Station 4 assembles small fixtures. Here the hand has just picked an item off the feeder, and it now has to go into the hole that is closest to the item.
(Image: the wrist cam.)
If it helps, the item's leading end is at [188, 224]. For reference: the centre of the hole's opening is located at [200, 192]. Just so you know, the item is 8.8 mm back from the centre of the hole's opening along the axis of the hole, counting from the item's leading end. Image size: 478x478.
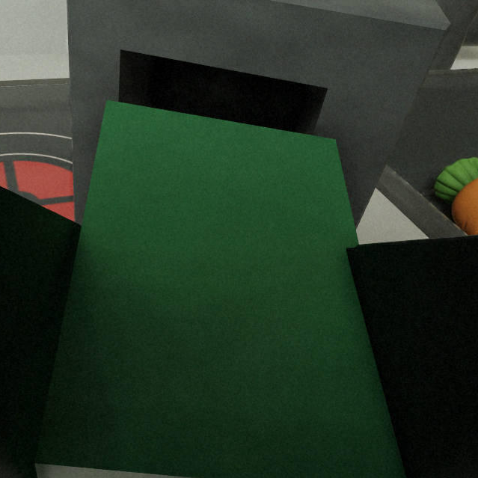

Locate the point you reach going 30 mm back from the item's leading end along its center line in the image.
[181, 445]
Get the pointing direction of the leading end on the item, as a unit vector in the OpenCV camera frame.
[0.05, -0.80, 0.60]
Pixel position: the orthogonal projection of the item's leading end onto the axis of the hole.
[189, 226]
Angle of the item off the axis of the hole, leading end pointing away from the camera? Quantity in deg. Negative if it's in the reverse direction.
-11
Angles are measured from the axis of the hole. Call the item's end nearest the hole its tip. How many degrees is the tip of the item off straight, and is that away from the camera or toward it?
11°, toward the camera
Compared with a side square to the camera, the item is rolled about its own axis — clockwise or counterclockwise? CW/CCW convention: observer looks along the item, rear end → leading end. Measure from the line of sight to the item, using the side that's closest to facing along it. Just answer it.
clockwise
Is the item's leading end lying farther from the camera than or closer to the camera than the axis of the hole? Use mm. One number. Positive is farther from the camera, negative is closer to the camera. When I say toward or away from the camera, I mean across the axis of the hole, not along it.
-0.2
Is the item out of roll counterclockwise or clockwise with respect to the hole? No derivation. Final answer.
clockwise
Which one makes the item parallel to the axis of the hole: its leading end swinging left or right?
right
